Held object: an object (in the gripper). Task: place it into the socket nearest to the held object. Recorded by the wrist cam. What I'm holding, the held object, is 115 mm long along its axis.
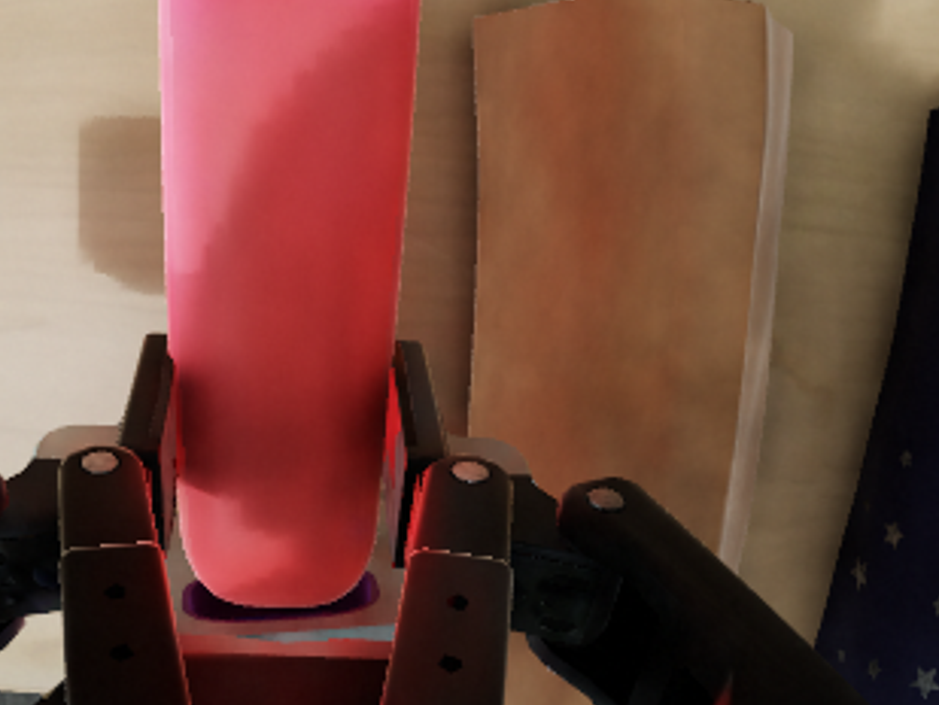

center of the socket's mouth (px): (280, 592)
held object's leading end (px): (278, 594)
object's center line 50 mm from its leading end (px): (286, 344)
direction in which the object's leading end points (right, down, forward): [-0.01, 0.94, 0.34]
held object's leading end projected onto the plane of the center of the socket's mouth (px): (279, 609)
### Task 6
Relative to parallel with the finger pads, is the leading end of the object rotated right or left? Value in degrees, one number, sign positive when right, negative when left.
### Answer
+1
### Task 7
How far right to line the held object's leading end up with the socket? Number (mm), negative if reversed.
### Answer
+0.3
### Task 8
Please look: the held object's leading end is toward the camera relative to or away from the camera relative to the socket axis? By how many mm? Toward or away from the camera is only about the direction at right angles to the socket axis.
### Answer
toward, 6.5 mm
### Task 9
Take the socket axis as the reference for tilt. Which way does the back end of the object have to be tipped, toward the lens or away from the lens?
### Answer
Away from the lens
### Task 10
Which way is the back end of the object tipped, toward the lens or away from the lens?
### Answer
Toward the lens
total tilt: 5°
